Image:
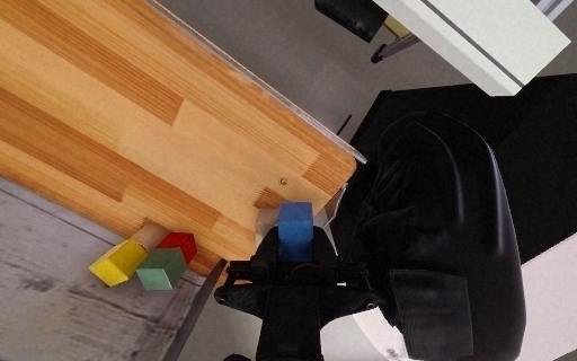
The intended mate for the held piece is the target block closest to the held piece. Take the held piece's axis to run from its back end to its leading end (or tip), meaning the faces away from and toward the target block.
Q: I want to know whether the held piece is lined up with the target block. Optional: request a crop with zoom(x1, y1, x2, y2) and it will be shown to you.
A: zoom(180, 120, 370, 310)
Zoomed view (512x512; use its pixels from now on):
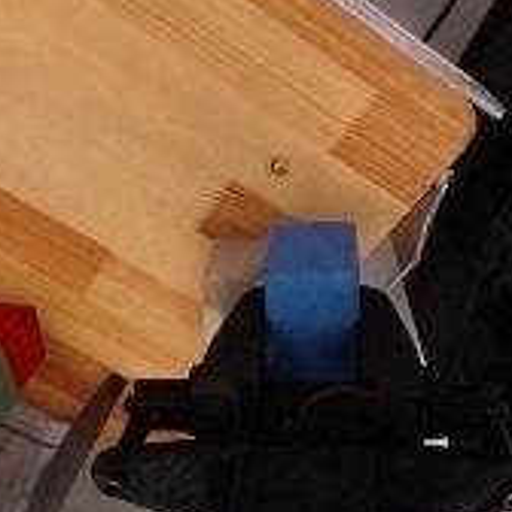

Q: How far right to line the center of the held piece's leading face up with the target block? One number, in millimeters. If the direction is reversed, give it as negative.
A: -26.0

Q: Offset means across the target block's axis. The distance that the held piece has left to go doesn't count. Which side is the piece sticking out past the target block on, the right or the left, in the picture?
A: right

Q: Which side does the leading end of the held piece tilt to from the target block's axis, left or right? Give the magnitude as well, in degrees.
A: right, 1°

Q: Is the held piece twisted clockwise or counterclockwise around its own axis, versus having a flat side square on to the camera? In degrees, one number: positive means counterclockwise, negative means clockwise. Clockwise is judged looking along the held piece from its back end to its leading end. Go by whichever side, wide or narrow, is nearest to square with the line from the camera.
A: 4

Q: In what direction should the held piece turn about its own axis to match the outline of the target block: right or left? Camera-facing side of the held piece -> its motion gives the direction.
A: right

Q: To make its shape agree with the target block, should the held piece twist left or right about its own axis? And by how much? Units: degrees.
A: right, 6°

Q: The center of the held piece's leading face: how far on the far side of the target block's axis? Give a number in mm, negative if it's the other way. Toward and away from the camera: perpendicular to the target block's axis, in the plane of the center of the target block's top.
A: -29.0

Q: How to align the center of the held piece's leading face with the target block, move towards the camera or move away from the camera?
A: away

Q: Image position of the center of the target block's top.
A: (240, 344)

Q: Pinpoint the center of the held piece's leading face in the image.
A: (317, 294)

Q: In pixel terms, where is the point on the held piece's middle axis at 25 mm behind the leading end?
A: (314, 342)

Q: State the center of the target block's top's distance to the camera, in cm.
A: 21.2 cm

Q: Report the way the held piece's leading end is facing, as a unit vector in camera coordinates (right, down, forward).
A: [0.07, -0.38, 0.92]

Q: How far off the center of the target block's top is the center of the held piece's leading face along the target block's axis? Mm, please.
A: 0.8 mm

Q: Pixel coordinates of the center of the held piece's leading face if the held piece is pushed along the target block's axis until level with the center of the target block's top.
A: (317, 292)
